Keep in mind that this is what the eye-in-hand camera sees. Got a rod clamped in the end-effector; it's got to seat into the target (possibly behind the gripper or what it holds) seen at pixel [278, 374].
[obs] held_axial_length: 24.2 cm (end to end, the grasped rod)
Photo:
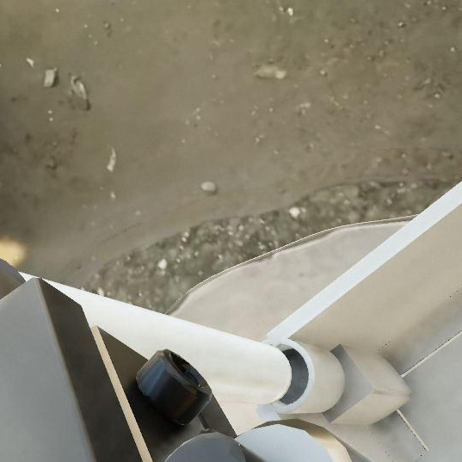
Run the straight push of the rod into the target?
Not yet. Move the rod 2.1 mm nearer to the camera. Then guide it straight in.
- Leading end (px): (263, 374)
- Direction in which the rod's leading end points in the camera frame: [0.43, 0.21, 0.88]
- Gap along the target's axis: 5.0 mm
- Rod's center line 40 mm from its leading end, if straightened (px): (198, 366)
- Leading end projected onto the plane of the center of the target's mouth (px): (269, 375)
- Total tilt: 1°
